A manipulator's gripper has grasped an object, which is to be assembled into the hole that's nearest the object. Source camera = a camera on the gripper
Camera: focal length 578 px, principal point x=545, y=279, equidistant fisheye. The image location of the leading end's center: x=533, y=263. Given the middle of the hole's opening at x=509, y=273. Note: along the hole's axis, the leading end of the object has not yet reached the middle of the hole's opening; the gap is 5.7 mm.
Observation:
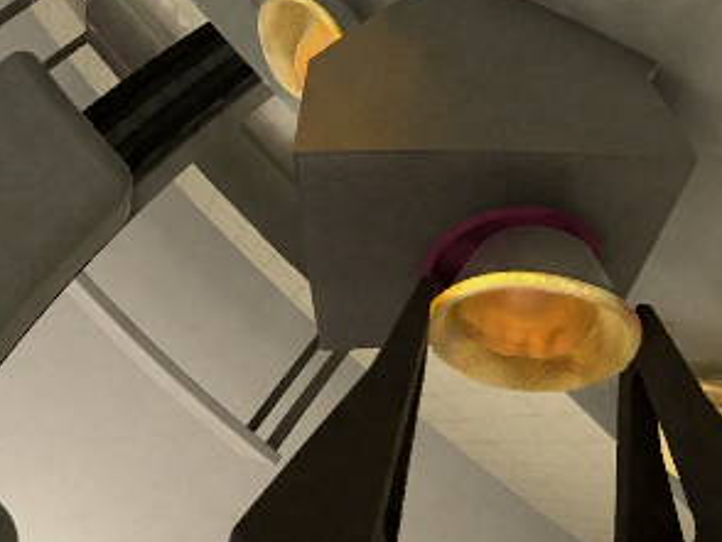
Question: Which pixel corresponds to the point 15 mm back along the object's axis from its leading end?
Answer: x=531, y=313

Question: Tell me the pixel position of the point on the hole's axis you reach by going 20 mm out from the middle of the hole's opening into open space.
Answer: x=524, y=334

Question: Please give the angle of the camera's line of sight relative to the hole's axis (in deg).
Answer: 53

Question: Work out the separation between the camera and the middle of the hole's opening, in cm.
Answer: 15.8 cm

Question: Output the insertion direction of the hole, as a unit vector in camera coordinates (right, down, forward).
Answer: [-0.22, -0.78, 0.58]

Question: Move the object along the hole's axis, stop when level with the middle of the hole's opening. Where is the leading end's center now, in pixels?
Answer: x=528, y=247

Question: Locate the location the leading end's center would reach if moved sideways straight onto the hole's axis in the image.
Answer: x=513, y=289

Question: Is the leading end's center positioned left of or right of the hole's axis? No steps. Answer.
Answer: Right

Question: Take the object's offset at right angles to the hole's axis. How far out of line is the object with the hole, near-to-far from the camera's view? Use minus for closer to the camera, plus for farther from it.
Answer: -9.0 mm
